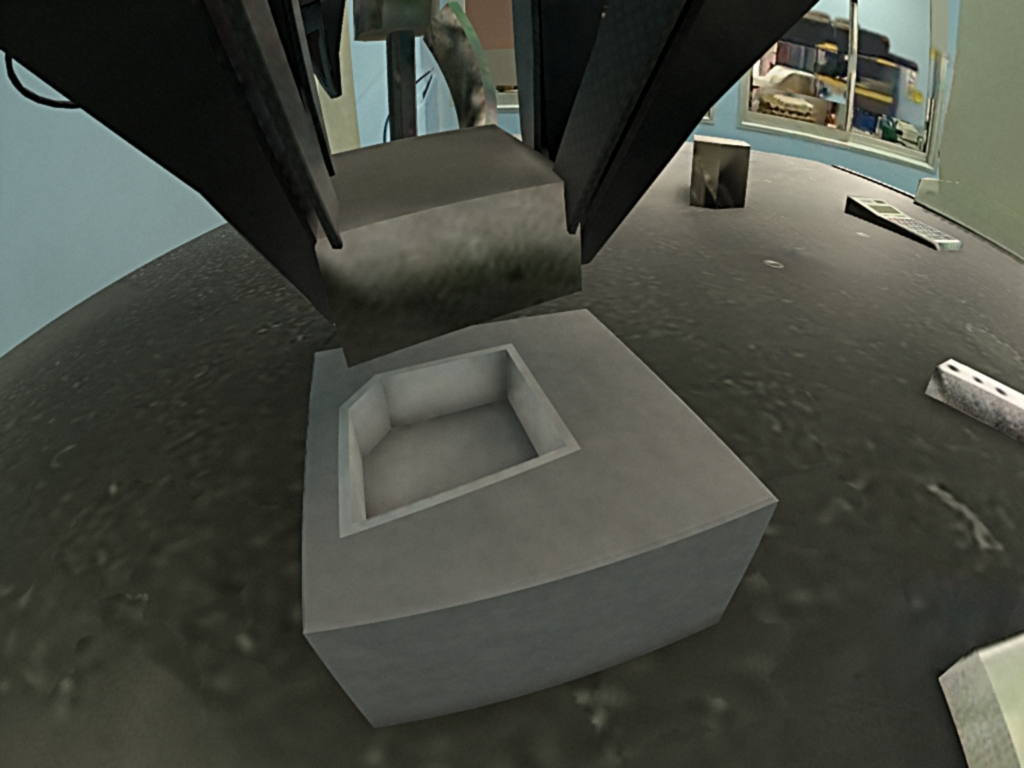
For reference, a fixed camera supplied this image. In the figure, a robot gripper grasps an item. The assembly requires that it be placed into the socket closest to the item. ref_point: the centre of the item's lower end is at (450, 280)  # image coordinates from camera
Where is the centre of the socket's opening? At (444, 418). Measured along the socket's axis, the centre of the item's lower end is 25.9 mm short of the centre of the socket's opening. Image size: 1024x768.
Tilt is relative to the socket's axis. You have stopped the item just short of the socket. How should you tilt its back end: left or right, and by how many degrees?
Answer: Right, 3.8°
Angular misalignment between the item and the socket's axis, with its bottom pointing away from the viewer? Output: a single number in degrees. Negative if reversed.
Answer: 1.9
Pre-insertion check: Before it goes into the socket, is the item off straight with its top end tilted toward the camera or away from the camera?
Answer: Its top end is tilted 1.9° toward the camera.
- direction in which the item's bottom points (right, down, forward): [0.08, 0.82, 0.57]
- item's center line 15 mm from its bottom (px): (436, 186)
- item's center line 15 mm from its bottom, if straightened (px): (443, 185)
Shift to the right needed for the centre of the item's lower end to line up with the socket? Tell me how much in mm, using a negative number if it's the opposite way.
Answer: -3.3
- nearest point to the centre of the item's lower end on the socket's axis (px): (428, 283)
